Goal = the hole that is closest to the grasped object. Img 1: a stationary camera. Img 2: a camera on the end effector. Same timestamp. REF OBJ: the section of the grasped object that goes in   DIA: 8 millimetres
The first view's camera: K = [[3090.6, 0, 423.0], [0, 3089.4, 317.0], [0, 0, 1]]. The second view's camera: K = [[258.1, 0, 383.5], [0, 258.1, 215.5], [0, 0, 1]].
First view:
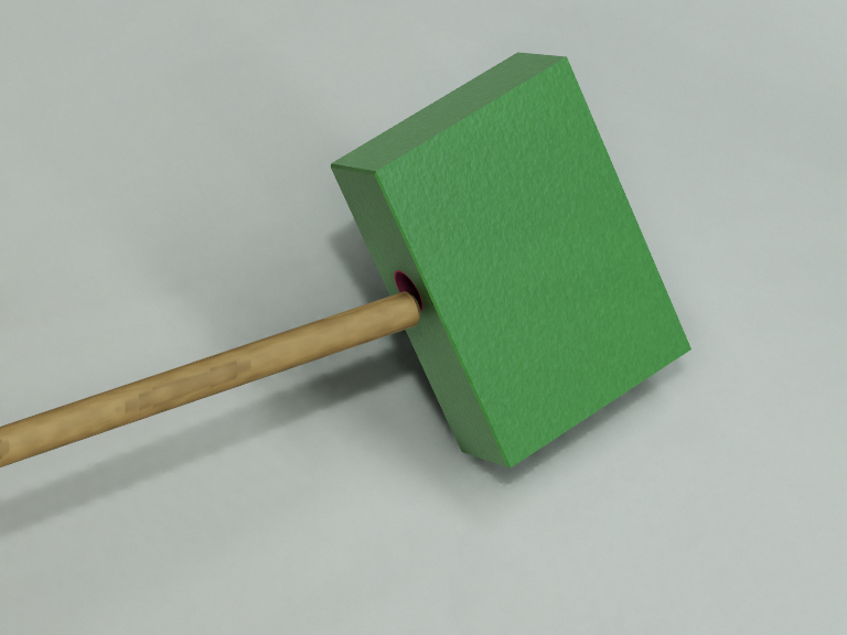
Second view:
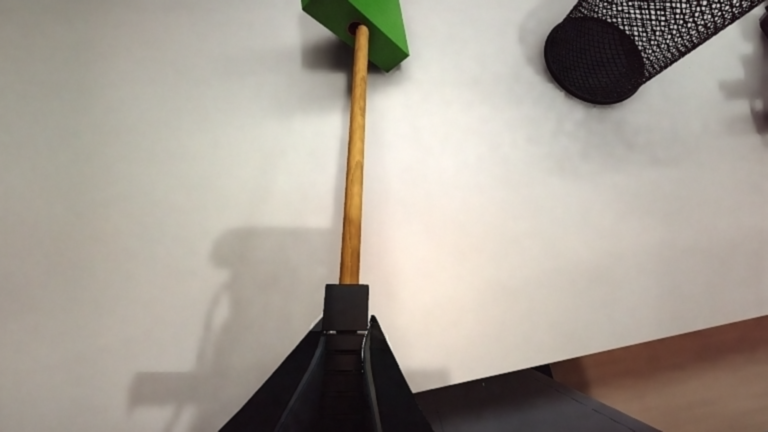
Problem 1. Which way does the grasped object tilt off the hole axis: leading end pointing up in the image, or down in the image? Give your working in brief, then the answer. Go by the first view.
Leading end at (414, 307)
50 mm back along its center line: (210, 376)
If it were straight, that would be at (226, 424)
The difference has a component of 49.2 px up in the image
At about 4.73 px/mm, that's 49.2 / 4.73 = 10.4 mm
Its back end leans asin(10.4 / 50) = 12° that way, so its leading end points down in the image
Answer: down
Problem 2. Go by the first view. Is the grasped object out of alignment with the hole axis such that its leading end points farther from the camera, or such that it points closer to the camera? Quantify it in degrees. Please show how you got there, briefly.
If it were straight, the grasped object would be seen about 69° from end-on
It's seen about 65° from end-on
Its back end leans 69 - 65 = 4° closer to the camera, so its leading end points farther from the camera
Answer: farther, 4 deg
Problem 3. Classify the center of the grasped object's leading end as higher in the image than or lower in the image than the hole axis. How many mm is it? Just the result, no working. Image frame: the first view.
lower, 3.6 mm
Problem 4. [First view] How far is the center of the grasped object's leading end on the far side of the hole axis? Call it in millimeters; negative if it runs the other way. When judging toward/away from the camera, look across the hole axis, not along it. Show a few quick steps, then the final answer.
The first view: leading end at (414, 307), hole at (408, 291)
The second view: leading end at (362, 30), hole at (355, 28)
Let g be the gap along the axis, d the offset away from the first view's camera, and s the offset downward in the first view
s ≈ 3.6 mm
In the first view it looks 0.9 mm out along the axis: 0.94 g + 0.35 d = 0.9
In the second view it looks 3.9 mm across the axis (right is positive): -0.5 d + 0.87 s = 3.9
Solving: g = 1.5 mm, d = -1.5 mm
Answer: -1.5
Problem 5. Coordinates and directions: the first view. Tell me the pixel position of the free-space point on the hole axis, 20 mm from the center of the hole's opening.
(335, 336)
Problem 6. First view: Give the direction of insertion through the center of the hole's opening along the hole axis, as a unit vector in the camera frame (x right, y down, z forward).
[0.79, -0.50, 0.35]
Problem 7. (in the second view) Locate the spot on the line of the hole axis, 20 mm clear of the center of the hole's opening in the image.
(359, 55)
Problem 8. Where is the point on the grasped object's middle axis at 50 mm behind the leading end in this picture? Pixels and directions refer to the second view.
(359, 90)
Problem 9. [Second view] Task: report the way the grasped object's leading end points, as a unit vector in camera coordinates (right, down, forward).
[0.00, -0.93, 0.37]
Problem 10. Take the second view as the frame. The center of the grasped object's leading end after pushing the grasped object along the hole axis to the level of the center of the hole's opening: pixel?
(362, 28)
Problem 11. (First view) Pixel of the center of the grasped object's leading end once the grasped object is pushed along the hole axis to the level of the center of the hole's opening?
(419, 303)
